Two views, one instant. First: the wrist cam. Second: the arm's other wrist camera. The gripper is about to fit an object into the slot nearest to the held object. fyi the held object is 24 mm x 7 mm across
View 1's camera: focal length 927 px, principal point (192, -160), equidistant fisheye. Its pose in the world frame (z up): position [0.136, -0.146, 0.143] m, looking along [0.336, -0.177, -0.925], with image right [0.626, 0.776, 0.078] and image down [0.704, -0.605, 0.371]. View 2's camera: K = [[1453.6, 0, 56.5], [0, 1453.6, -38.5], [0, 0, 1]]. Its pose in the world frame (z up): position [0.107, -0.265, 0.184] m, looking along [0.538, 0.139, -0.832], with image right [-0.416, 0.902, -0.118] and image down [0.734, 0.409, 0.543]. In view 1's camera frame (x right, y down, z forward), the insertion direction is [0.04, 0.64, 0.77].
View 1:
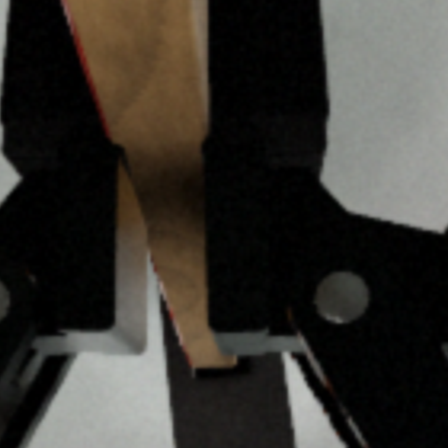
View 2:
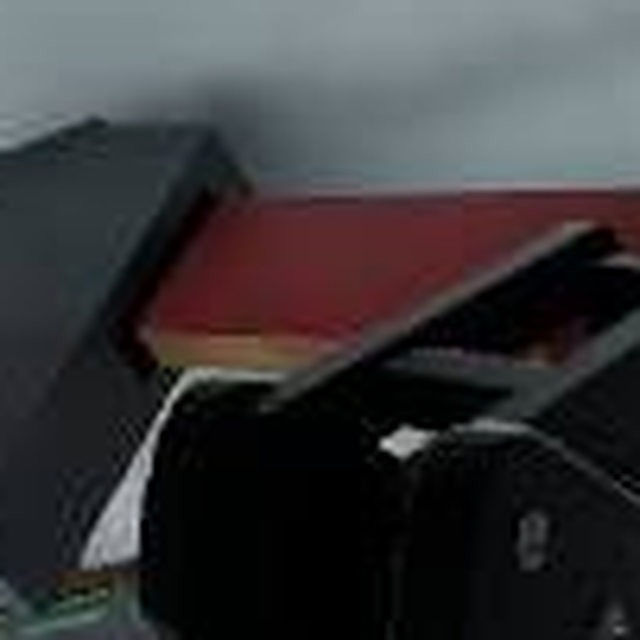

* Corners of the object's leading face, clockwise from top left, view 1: (190, 221), (234, 220), (236, 367), (189, 367)
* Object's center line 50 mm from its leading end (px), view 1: (191, 169)
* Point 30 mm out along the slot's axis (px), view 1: (208, 250)
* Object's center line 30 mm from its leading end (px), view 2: (394, 283)
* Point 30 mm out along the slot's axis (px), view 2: (372, 299)
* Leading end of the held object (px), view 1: (212, 292)
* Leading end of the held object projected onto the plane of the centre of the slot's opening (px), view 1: (213, 295)
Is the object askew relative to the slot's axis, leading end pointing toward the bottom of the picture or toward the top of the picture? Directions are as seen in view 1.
Down
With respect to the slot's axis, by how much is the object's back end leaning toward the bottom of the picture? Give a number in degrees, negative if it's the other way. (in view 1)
-3
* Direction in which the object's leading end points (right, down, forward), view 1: [0.06, 0.68, 0.73]
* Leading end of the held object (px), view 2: (189, 279)
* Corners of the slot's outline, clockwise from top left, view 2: (203, 181), (235, 227), (145, 384), (108, 338)
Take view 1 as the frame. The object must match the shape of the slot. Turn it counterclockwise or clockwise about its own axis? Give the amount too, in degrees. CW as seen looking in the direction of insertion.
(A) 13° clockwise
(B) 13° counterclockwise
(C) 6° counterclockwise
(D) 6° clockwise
C
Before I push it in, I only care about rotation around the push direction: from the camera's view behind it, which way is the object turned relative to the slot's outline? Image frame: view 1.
Clockwise
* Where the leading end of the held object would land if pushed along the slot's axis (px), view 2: (176, 278)
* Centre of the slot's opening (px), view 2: (175, 280)
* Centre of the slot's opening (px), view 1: (213, 297)
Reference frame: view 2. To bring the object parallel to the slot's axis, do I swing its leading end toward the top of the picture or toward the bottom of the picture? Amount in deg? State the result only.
Up, 3°
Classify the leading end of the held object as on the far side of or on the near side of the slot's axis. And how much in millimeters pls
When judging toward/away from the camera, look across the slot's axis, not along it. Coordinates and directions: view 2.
0 mm
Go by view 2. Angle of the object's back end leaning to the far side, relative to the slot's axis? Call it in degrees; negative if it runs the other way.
+1
